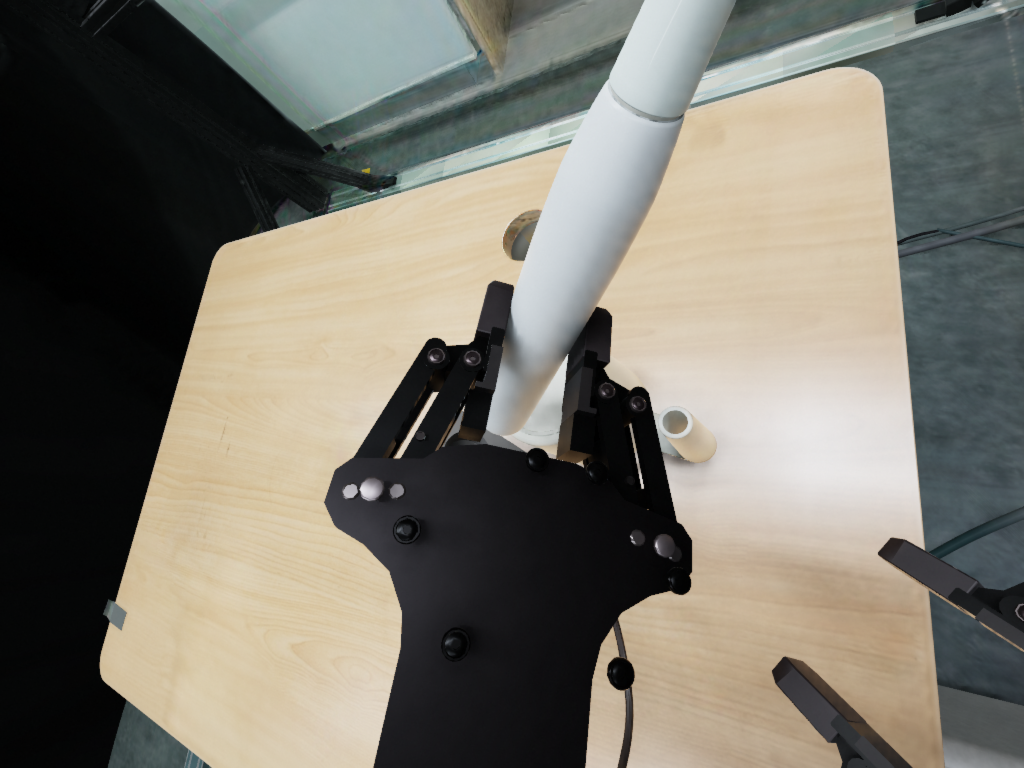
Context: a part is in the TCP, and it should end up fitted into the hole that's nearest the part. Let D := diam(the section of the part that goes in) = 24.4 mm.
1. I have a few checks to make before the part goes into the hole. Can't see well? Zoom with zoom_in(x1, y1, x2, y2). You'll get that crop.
zoom_in(340, 300, 610, 570)
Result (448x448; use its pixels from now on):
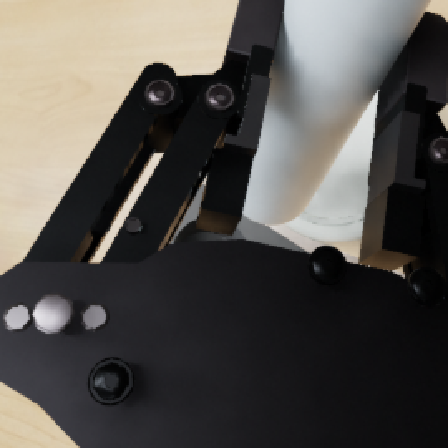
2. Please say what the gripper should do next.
Move the part 0.98 cm left and 0.34 cm away from the camera. Then guide it straight in.
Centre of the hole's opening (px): [210, 253]
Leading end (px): [269, 187]
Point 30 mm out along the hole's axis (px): [219, 227]
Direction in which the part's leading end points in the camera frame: [-0.20, 0.45, 0.87]
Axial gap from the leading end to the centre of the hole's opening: 8.25 cm
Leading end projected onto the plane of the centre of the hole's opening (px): [231, 270]
